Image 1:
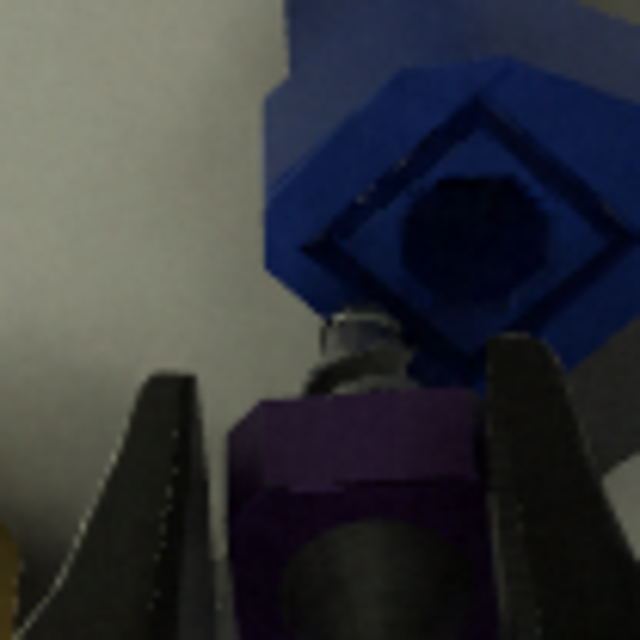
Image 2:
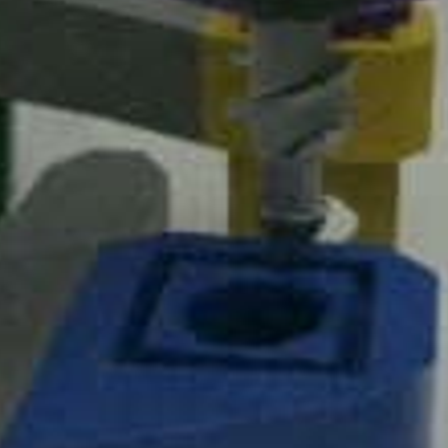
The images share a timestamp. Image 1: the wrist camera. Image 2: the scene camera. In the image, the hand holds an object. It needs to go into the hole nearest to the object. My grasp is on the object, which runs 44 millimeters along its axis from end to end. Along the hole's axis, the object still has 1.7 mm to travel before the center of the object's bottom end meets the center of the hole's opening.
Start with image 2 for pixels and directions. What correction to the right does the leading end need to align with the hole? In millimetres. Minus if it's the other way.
-3.5
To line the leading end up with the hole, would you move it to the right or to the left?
Left
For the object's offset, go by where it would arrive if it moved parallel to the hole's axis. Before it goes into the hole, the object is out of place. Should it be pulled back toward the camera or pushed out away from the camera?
Pulled back
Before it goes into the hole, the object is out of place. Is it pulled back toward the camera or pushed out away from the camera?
Pushed out
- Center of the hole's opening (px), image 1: [475, 245]
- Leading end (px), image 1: [360, 323]
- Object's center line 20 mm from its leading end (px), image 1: [369, 474]
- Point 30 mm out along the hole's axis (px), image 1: [511, 460]
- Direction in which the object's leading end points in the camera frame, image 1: [0.03, -0.60, 0.80]
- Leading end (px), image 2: [292, 233]
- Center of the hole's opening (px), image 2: [252, 306]
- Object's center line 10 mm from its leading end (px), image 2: [291, 131]
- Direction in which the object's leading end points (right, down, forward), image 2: [-0.07, 0.90, 0.43]
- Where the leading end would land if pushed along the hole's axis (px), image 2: [292, 250]
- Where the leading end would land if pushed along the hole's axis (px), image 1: [359, 312]
